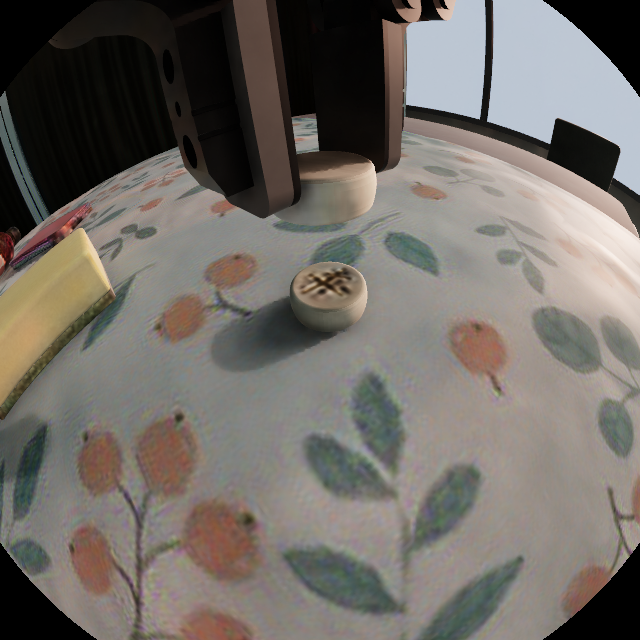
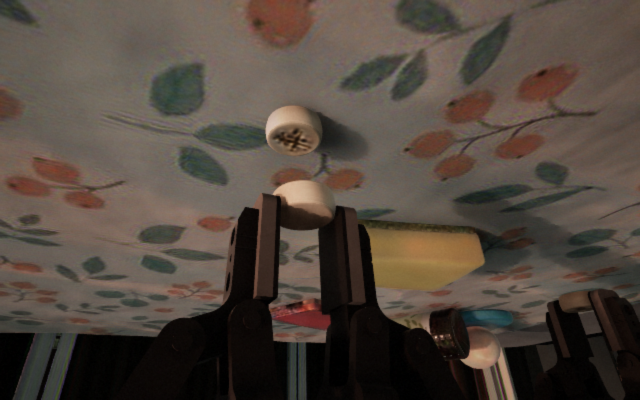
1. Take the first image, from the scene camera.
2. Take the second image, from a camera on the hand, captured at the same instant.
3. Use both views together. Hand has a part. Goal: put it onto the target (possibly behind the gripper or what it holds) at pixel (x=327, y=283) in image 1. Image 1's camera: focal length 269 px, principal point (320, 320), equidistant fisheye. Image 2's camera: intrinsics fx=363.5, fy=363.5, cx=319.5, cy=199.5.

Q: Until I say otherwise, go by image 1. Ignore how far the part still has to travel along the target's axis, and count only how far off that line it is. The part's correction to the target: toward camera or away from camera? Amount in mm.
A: Away from camera, 4 mm.
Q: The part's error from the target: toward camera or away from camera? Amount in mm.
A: Toward camera, 4 mm.
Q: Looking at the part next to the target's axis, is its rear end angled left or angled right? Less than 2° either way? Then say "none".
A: none
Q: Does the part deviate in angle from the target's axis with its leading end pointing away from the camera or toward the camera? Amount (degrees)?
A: 1.0° away
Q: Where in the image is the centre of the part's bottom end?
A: (321, 202)
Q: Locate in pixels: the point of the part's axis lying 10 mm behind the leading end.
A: (318, 162)
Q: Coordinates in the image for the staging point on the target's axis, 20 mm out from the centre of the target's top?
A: (323, 226)
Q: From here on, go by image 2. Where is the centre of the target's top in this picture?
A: (294, 141)
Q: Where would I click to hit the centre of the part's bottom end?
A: (303, 195)
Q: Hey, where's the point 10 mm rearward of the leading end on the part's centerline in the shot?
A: (303, 218)
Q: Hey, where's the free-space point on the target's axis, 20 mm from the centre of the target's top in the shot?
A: (294, 179)
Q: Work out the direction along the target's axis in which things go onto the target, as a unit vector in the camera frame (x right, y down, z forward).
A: [-0.03, -0.87, 0.49]
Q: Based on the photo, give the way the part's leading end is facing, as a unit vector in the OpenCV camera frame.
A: [-0.05, -0.87, 0.50]
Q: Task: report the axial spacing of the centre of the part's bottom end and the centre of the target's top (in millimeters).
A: 28
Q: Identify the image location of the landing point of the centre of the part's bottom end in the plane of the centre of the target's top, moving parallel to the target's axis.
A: (302, 138)
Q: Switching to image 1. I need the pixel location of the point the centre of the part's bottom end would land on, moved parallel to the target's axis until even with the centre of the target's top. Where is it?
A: (327, 291)
